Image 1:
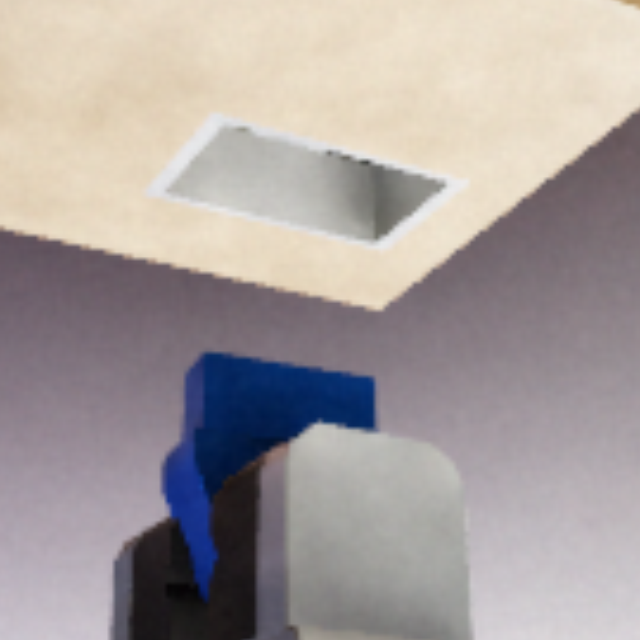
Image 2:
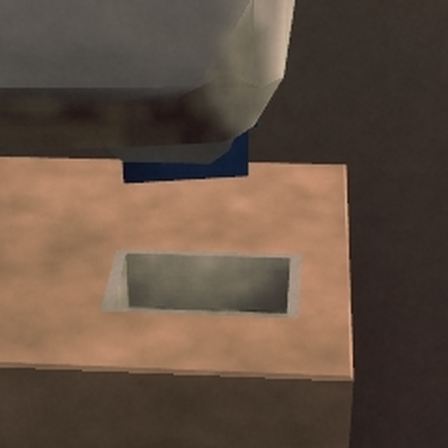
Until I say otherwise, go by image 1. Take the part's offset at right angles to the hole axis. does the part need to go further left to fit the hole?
no

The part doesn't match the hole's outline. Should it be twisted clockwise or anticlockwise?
clockwise

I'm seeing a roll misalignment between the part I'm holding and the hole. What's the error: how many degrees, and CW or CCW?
6.8° CCW

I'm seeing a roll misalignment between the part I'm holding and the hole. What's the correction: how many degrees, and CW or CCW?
6.8° CW
